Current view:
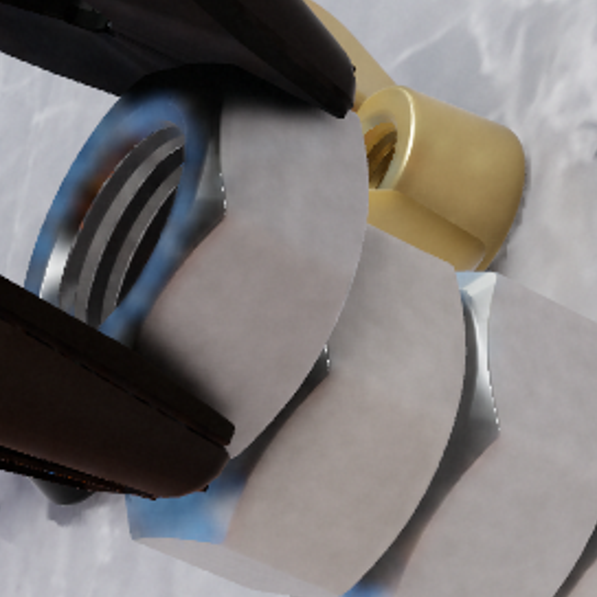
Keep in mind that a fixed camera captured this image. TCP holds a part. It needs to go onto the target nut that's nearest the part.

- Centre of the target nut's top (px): (214, 366)
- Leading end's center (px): (266, 298)
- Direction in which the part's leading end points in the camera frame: [0.82, 0.37, 0.44]
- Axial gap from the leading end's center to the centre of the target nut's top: 1.3 mm
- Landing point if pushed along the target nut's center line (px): (283, 306)

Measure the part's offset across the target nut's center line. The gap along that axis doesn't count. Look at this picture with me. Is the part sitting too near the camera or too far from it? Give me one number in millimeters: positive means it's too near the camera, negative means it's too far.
+5.6 mm

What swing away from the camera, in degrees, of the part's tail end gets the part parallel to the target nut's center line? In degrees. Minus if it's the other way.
0

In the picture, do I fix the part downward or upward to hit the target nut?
Fix it downward in the picture.

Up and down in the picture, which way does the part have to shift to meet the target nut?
Down
